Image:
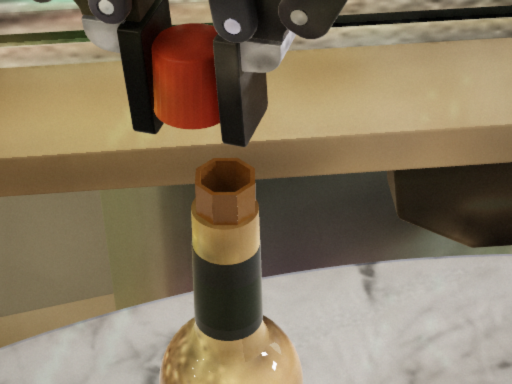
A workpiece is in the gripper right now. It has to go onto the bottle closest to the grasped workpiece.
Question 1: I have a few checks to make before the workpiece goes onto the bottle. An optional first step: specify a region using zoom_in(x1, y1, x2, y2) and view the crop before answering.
zoom_in(90, 20, 320, 250)
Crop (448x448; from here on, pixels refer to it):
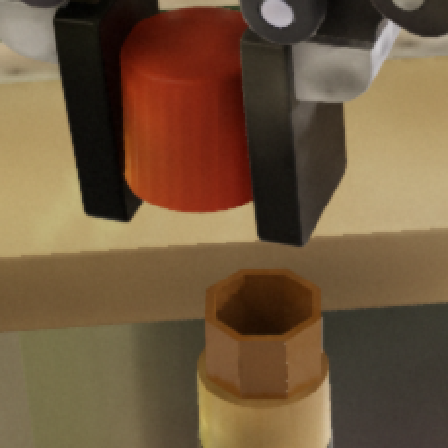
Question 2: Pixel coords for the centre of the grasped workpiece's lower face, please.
(200, 170)
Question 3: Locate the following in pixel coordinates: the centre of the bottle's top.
(262, 303)
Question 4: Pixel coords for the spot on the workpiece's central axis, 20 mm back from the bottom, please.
(194, 53)
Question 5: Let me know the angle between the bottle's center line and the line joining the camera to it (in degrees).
51 degrees
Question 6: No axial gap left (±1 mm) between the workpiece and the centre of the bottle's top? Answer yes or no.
no
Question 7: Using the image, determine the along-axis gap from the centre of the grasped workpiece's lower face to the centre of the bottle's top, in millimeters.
20.1 mm
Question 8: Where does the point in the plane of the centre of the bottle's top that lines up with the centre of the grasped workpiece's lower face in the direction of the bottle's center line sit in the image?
(206, 277)
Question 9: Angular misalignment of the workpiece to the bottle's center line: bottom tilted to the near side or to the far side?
near side
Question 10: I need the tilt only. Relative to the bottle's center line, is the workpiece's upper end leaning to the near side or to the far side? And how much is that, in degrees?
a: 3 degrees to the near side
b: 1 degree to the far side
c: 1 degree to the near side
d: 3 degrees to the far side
d
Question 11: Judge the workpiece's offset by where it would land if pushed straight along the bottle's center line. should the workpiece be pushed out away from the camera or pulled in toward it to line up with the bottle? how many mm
pulled in toward the camera, 7.1 mm
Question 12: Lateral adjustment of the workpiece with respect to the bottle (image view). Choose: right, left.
Right
